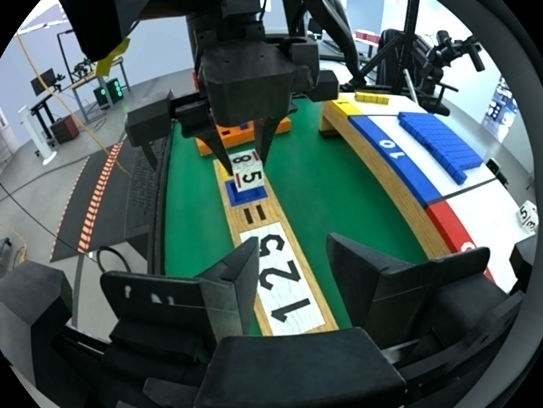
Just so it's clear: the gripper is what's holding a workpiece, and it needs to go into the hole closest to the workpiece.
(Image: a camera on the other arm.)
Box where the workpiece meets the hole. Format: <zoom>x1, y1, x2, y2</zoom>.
<zoom>190, 110, 290, 210</zoom>
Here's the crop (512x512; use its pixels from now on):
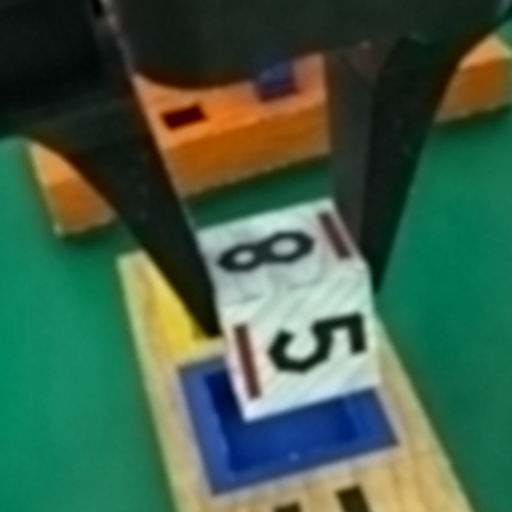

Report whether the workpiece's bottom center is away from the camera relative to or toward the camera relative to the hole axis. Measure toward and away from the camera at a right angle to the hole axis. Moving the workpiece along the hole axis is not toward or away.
Toward

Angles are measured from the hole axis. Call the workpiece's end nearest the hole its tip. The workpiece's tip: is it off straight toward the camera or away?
Toward, by 5°.

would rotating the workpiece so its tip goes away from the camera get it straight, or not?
yes

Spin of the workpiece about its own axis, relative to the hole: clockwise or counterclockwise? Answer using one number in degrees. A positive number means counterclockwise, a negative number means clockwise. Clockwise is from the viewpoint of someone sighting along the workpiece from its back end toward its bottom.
-1

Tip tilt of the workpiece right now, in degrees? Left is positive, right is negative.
-2°

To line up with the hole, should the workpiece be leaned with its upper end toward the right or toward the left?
Its upper end should be leaned toward the right.

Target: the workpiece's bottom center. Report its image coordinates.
(297, 361)

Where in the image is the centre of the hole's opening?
(282, 404)

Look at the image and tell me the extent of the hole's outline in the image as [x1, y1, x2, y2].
[202, 342, 368, 472]

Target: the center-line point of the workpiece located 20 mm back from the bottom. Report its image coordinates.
(284, 288)

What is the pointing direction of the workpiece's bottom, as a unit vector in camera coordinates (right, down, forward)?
[0.07, 0.70, 0.71]

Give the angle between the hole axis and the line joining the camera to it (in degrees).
44

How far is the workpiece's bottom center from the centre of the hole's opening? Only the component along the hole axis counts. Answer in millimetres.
15.5 mm

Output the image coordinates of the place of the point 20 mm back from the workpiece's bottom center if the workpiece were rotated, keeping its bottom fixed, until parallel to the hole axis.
(288, 292)

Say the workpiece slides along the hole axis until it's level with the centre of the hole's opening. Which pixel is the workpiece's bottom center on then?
(304, 409)
